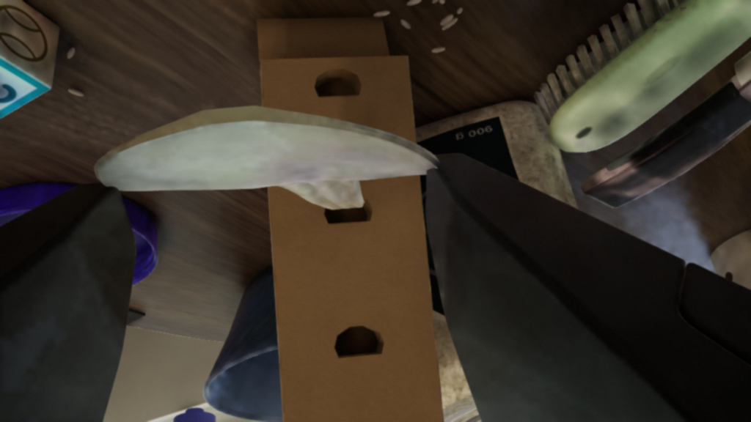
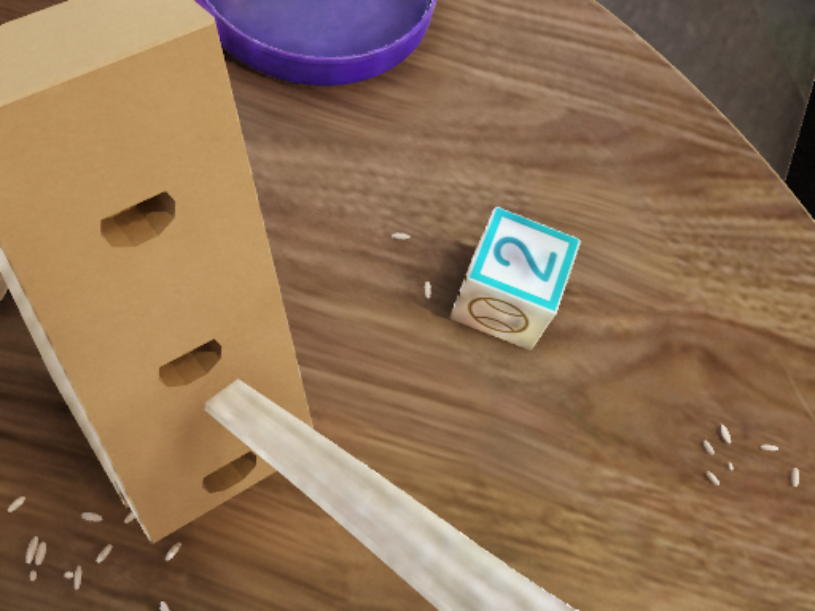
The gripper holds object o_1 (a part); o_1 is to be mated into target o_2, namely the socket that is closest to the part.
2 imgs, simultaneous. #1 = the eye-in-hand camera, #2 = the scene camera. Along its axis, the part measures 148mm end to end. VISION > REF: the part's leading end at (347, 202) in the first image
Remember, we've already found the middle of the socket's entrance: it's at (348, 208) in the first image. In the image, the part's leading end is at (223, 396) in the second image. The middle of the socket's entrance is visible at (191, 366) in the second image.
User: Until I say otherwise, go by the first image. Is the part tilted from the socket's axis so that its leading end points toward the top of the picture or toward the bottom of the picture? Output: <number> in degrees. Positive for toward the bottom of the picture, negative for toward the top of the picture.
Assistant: -7
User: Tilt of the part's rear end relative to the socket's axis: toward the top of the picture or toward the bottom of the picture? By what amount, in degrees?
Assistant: down, 7°
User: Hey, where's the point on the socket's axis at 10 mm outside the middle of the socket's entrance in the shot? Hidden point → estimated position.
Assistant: (351, 202)
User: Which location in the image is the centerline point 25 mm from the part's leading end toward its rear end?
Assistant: (340, 198)
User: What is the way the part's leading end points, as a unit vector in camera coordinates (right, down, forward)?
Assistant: [0.03, 0.04, 1.00]
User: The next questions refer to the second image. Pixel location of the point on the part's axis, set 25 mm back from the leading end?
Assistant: (298, 452)
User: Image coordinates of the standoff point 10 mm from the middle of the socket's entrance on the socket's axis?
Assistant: (212, 394)
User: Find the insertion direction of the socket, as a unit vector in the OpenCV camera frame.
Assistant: [-0.57, -0.55, 0.61]
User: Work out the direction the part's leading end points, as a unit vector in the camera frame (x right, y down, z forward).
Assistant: [-0.70, -0.38, 0.61]
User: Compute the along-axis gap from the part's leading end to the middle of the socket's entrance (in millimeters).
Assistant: 12.3 mm
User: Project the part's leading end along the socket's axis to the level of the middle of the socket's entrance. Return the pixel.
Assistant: (198, 361)
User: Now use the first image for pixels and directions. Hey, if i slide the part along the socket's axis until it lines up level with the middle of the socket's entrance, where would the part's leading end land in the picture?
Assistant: (342, 209)
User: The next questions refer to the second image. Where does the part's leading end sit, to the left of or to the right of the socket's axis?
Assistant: right
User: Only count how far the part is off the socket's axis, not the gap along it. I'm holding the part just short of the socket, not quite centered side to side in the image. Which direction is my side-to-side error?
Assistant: Rightward.
